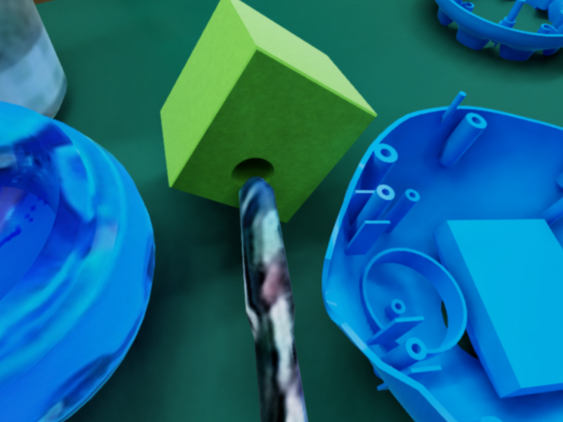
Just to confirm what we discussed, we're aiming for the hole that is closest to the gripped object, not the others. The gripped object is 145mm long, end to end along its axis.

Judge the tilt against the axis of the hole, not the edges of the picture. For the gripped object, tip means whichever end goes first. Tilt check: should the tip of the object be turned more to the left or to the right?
left

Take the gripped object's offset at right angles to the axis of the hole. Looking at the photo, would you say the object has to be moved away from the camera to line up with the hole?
No

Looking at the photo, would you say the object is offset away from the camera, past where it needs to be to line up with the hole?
Yes

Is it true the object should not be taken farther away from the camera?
Yes
